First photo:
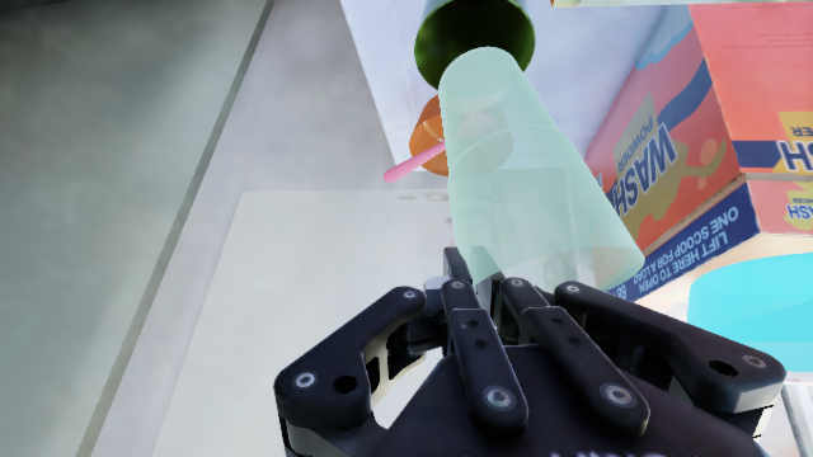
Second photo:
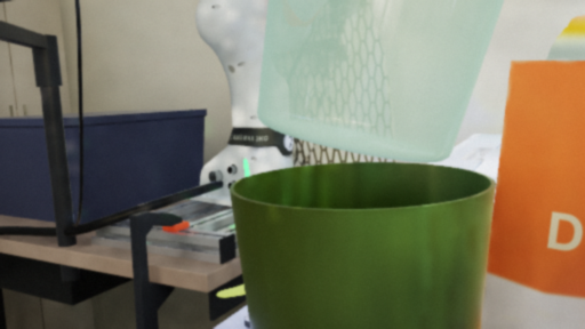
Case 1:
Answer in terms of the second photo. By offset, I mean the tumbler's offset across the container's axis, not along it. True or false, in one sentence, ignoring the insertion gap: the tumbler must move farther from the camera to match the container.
True, it must move farther from the camera.
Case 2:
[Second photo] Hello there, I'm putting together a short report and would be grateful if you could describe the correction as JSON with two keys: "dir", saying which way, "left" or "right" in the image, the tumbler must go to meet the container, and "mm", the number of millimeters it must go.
{"dir": "right", "mm": 1.7}
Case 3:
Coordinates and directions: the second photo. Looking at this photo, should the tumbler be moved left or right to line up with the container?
It should be moved right.
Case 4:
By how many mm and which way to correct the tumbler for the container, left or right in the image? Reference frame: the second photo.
1.7 mm right
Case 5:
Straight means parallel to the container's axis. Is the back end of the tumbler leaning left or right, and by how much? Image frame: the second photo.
Right, 14°
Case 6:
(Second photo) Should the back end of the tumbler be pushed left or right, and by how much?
Left, 14°
